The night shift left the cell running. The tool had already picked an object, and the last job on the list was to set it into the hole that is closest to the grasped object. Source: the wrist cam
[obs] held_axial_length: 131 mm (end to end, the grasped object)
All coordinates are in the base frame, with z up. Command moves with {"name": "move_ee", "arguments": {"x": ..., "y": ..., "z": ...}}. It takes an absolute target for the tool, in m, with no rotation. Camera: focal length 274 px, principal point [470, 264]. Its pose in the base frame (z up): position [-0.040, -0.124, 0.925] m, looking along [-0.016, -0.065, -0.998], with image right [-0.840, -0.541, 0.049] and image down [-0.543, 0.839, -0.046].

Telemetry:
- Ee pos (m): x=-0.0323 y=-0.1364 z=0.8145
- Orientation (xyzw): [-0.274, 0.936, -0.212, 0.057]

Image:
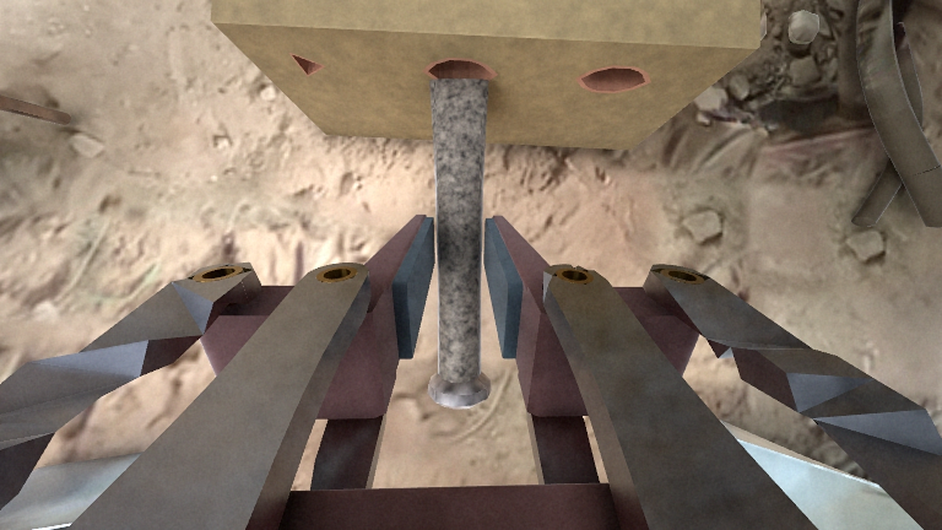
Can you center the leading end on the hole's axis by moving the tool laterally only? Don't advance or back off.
{"name": "move_ee", "arguments": {"x": -0.0325, "y": -0.1365, "z": 0.8144}}
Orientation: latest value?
[-0.274, 0.936, -0.212, 0.057]
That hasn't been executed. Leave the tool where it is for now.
{"name": "move_ee", "arguments": {"x": -0.0323, "y": -0.1364, "z": 0.8145}}
